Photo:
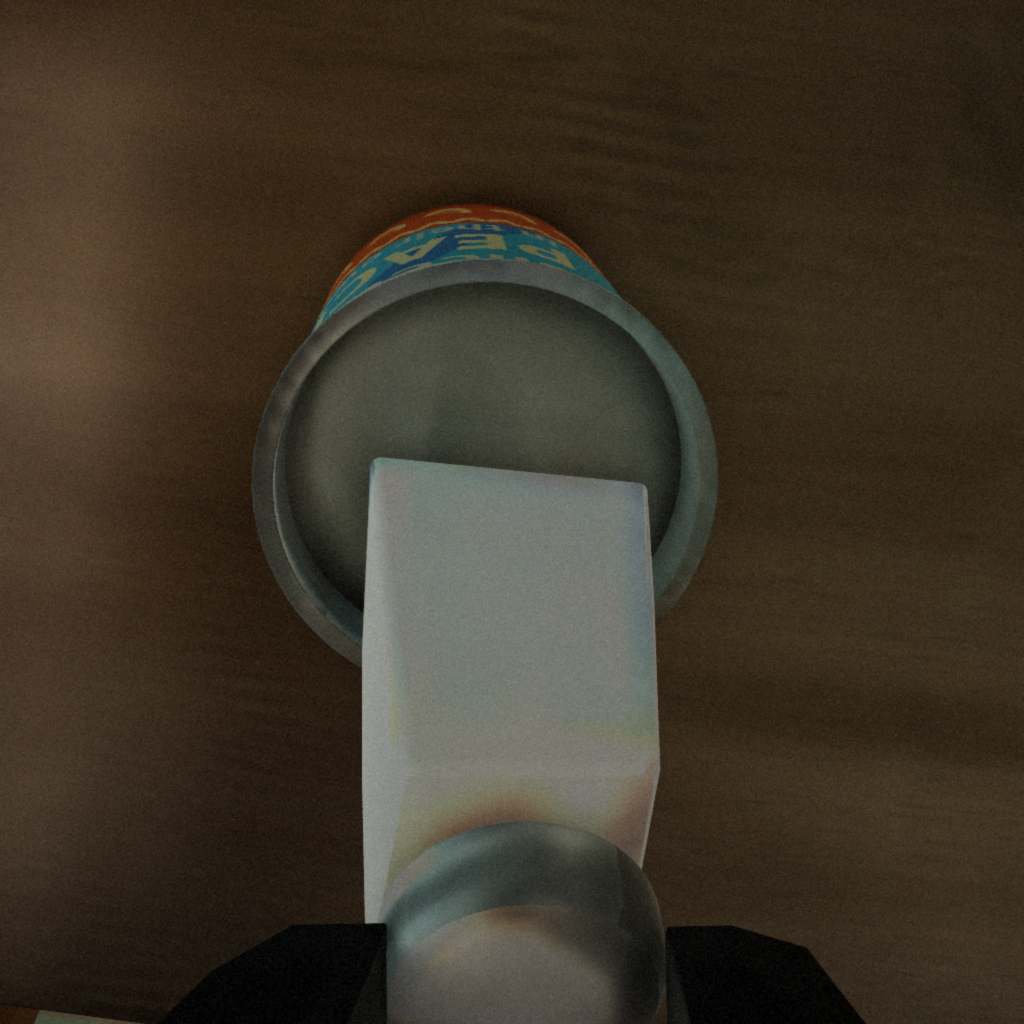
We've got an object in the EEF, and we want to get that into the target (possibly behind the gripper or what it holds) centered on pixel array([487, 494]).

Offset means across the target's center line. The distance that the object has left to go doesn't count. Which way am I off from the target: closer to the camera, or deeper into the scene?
Deeper into the scene.

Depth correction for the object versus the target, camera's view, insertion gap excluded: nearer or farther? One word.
nearer

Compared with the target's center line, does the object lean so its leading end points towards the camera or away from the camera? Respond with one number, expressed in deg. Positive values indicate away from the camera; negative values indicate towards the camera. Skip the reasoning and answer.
-8

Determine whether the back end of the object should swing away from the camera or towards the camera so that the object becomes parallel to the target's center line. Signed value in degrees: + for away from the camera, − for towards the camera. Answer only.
-8

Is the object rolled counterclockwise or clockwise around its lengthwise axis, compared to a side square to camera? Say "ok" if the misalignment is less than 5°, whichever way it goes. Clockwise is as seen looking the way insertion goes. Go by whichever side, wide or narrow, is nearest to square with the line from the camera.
clockwise

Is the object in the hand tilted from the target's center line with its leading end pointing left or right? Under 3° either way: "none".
none

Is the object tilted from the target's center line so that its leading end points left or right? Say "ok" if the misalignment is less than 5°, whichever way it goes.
ok

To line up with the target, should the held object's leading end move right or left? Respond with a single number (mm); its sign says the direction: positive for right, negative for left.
-0.1

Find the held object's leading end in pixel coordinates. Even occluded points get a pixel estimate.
[495, 571]

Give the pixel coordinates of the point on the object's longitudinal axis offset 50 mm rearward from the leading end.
[515, 822]

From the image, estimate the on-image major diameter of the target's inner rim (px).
425 px

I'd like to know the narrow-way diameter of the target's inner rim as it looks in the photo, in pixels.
395 px

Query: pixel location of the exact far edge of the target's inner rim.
[506, 681]

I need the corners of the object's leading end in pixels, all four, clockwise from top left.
[372, 453], [647, 481], [605, 674], [353, 654]

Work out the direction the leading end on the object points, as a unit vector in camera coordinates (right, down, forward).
[-0.05, -0.48, 0.87]

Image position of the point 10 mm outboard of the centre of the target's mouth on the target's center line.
[489, 520]

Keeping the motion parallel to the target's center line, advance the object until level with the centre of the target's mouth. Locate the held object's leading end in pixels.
[493, 552]
